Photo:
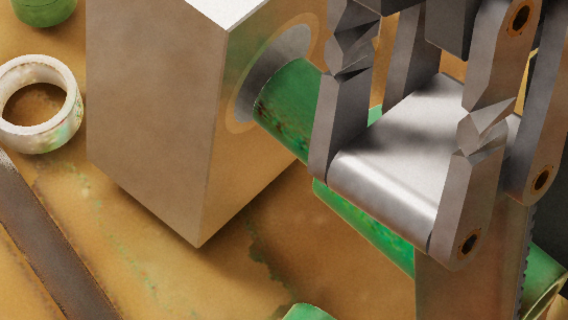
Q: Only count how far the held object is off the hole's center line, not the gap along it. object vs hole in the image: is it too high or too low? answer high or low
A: low
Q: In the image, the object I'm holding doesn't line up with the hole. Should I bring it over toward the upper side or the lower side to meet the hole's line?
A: upper
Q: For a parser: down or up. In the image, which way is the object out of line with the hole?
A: down
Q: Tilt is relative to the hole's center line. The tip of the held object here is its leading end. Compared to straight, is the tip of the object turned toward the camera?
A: No
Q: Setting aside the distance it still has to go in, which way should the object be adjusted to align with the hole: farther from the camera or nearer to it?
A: Nearer
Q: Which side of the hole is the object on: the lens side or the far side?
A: the far side
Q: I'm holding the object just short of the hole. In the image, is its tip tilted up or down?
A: Up
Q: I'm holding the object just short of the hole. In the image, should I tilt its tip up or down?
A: Down
